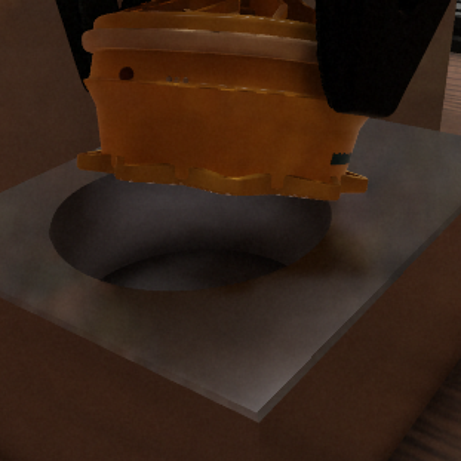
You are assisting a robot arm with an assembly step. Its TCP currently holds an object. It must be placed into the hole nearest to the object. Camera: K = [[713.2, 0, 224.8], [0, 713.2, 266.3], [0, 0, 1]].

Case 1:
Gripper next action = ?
Swing the object's top 8° left and 17° to the near side, pivoting on its leading end. Move the object 6 mm left and 4 mm to the far side. Then push it straight in.
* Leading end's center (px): [222, 178]
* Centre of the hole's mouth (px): [190, 213]
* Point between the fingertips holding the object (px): [224, 104]
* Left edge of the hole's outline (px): [49, 221]
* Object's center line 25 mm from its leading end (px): [234, 32]
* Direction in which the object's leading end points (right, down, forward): [-0.08, 0.97, 0.24]
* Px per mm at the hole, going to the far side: 2.4
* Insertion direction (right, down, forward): [0.04, 0.85, 0.52]
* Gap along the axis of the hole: 9 mm
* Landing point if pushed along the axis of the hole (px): [224, 220]
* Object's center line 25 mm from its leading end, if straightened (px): [215, 35]
